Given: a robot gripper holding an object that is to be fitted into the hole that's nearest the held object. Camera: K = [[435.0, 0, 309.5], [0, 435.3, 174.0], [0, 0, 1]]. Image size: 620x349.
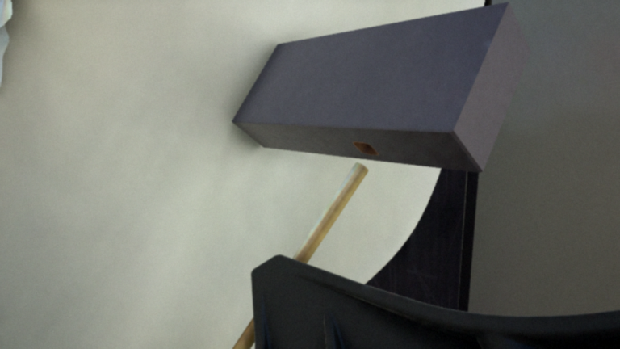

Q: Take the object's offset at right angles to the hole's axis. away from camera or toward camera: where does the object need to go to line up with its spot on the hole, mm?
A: toward camera, 1.9 mm
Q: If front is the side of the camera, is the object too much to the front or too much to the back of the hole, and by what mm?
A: Too much to the back, 1.9 mm.
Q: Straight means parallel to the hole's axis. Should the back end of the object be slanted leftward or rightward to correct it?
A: It should be slanted rightward.
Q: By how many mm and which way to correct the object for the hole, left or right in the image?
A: 1.7 mm left
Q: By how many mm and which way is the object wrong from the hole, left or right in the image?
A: 1.7 mm right
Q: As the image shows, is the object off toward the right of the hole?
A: Yes
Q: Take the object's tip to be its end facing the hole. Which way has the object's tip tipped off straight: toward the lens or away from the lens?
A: Toward the lens, by 5.1°.
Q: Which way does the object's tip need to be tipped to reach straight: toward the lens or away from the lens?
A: Away from the lens, by 5.1°.
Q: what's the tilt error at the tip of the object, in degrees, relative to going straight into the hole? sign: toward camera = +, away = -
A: +5.1°
